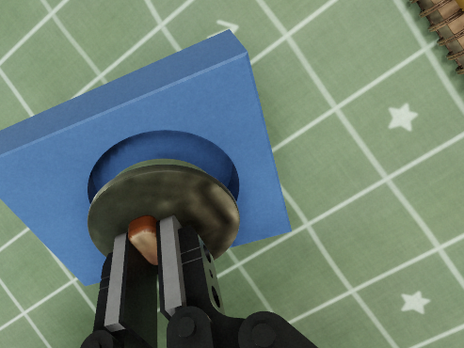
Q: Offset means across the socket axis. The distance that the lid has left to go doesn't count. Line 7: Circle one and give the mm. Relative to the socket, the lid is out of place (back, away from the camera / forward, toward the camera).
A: Back, away from the camera, 4.1 mm
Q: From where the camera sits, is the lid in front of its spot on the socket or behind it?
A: behind
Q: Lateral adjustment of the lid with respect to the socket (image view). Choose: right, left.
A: Right
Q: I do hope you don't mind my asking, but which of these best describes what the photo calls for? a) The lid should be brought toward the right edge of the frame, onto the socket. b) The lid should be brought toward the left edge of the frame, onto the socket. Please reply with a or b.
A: a
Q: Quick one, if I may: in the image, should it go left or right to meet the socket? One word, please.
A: right
